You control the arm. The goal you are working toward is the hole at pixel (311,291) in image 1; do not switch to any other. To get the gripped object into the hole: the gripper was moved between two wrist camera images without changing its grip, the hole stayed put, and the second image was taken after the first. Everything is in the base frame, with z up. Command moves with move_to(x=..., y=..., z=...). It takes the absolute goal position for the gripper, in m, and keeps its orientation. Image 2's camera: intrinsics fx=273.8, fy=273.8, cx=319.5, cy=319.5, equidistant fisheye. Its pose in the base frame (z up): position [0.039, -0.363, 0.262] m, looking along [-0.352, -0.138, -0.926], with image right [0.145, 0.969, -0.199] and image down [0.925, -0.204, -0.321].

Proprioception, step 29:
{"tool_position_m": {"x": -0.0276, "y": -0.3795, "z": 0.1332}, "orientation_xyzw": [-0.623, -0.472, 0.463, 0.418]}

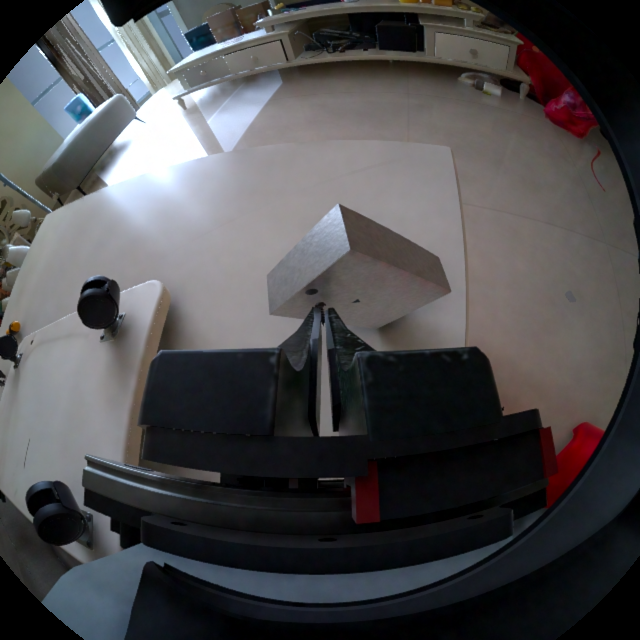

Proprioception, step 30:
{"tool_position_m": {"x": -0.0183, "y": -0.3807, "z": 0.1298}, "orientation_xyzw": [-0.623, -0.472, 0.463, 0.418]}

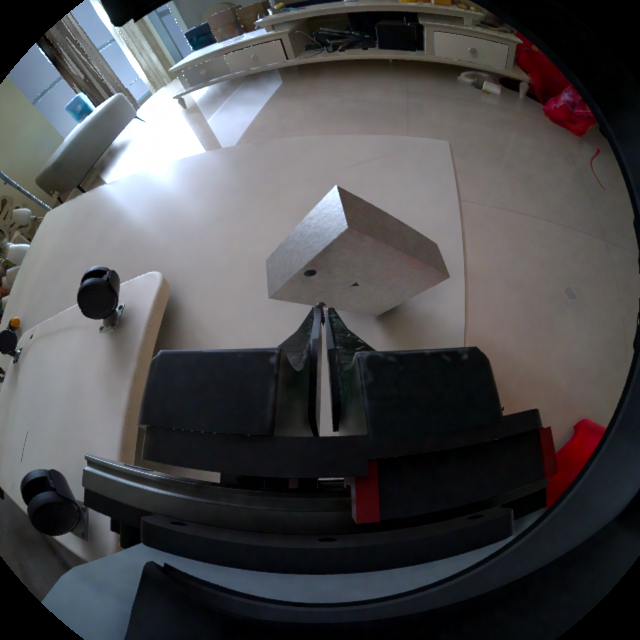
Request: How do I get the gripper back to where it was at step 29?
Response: move_to(x=-0.0276, y=-0.3795, z=0.1332)
